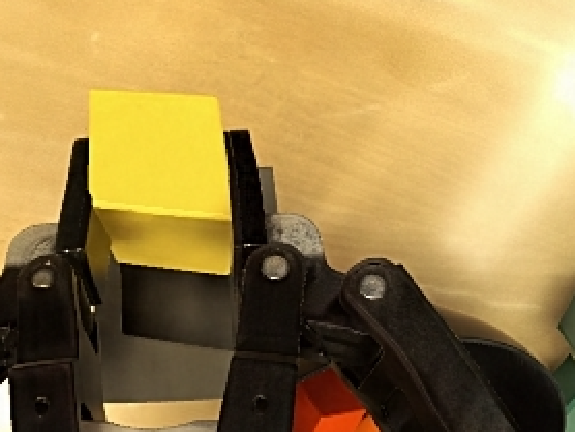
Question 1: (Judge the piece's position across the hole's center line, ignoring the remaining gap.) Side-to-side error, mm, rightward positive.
-2.4 mm
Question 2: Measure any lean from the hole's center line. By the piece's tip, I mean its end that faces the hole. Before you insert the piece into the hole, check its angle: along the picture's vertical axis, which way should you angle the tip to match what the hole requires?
Up
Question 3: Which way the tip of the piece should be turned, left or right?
It should be turned to the left.
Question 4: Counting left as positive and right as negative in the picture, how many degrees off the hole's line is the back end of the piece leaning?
7°
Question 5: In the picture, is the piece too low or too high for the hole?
It's too high in the picture.
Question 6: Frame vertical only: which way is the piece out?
Toward the top
